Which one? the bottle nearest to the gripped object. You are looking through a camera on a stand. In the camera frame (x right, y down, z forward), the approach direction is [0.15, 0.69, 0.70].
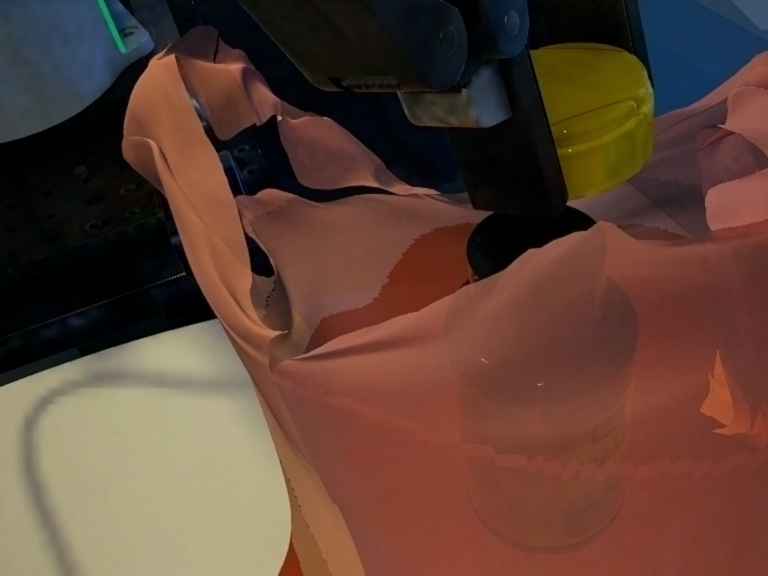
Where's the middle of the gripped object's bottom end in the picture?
(563, 149)
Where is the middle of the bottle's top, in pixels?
(535, 246)
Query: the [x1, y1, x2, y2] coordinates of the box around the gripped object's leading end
[479, 103, 653, 202]
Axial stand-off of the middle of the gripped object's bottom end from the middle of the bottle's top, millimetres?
16 mm
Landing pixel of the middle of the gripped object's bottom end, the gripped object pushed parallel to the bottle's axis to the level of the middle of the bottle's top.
(564, 204)
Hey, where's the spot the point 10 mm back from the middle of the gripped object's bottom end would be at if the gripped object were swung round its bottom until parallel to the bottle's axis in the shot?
(563, 113)
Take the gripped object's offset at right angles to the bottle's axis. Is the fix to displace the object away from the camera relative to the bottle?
No
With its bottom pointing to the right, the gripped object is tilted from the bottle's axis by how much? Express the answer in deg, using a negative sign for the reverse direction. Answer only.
+6.3
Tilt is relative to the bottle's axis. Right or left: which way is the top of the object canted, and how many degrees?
Left, 6.3 degrees
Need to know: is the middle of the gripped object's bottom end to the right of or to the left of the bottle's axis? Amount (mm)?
7 mm right
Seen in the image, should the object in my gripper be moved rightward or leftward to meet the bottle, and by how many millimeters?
Leftward, 7 mm
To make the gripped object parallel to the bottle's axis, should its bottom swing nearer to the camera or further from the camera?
Further
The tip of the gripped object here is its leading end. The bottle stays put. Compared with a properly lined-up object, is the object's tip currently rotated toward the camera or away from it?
The tip is rotated 3.6° toward the camera.
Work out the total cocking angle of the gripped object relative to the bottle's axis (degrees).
7.2
